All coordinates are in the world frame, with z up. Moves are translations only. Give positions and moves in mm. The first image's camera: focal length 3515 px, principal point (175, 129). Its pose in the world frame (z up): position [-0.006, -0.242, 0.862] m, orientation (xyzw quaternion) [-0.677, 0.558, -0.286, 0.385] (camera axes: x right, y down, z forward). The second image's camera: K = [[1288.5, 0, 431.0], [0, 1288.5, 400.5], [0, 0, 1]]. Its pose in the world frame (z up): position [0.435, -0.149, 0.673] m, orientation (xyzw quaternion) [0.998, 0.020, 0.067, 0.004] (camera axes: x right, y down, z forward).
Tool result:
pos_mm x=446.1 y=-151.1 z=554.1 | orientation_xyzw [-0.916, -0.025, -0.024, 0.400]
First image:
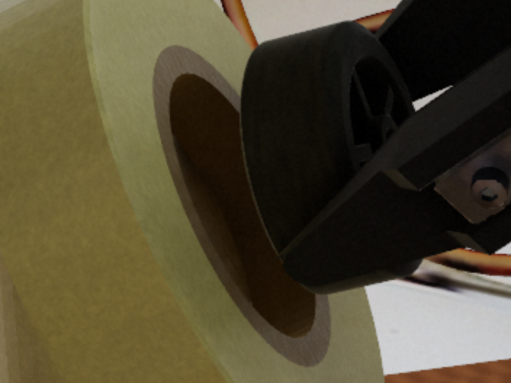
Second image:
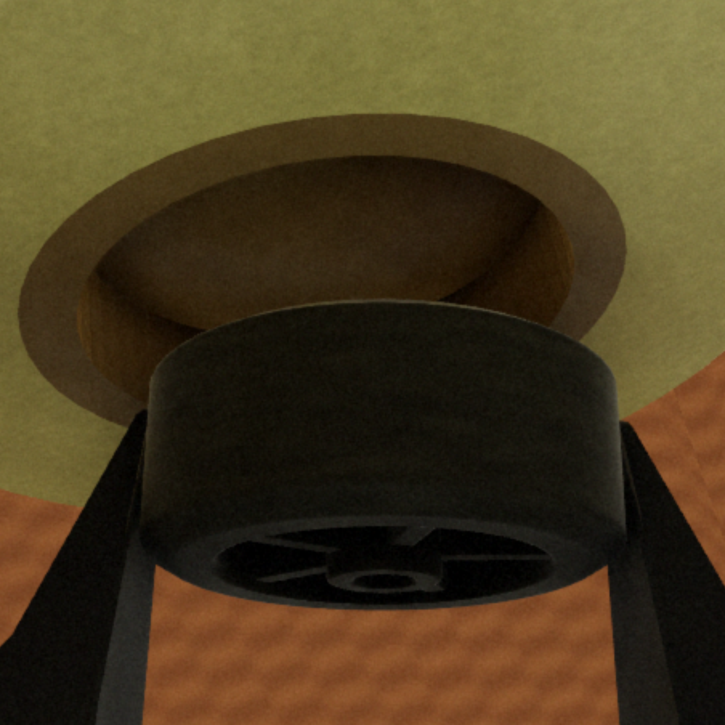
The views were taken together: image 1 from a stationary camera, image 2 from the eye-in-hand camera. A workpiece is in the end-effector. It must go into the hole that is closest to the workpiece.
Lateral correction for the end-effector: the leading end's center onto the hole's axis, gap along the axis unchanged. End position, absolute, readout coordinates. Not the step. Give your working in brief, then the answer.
Now at x=446.1 y=-151.1 z=554.1
Move by x=-3.7 y=-0.8 z=-0.4
x: 446.1 - 3.7 = 442.4
y: -151.1 - 0.8 = -151.9
z: 554.1 - 0.4 = 553.7
Answer: x=442.4 y=-151.9 z=553.7
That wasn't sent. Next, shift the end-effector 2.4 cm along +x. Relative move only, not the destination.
x=24.0 y=0.0 z=0.0
